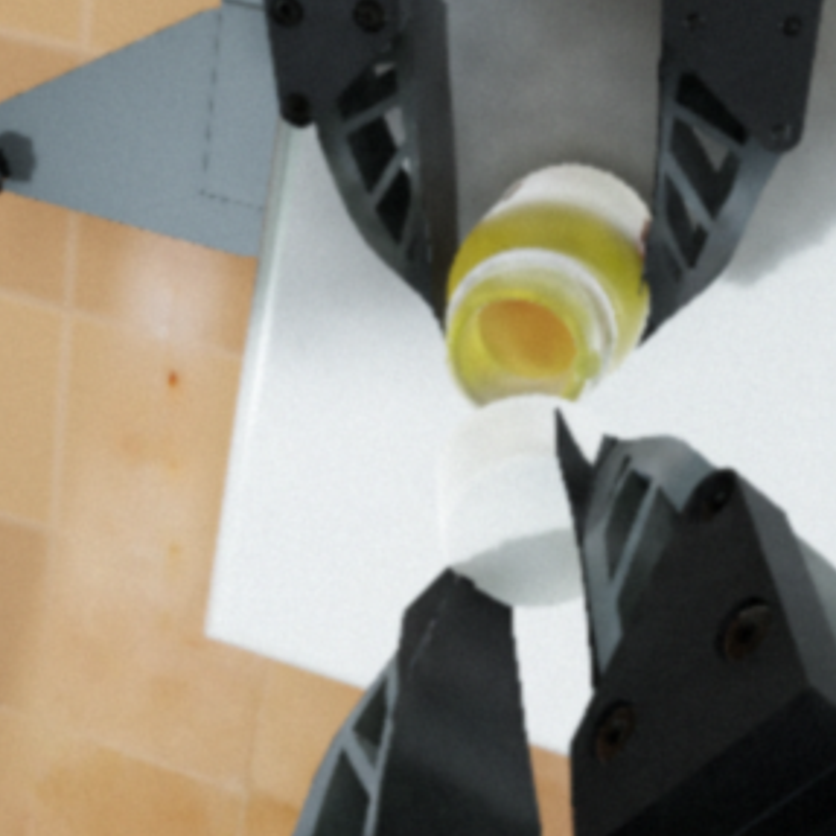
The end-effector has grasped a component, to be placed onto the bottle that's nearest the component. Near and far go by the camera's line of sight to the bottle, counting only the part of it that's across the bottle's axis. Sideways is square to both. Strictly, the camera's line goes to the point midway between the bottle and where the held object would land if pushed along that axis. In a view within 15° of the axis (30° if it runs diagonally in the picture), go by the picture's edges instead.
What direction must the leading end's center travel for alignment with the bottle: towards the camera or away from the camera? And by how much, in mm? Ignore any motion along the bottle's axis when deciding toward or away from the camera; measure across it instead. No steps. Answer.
Towards, 14 mm
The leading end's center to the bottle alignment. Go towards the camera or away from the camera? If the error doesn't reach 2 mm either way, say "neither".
Towards
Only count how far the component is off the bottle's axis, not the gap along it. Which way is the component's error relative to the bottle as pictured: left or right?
Right
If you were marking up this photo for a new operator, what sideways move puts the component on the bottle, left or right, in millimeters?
Left, 9 mm
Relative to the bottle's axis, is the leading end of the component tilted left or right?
Left
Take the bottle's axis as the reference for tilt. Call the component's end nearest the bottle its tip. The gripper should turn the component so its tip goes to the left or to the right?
So the tip goes to the right.
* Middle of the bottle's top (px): [520, 360]
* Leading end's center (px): [529, 472]
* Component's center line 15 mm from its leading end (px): [537, 529]
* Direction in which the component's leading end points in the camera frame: [-0.04, -0.47, 0.88]
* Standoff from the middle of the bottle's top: 11 mm
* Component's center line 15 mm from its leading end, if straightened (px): [513, 514]
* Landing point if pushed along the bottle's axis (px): [538, 445]
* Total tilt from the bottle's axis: 18.0 deg
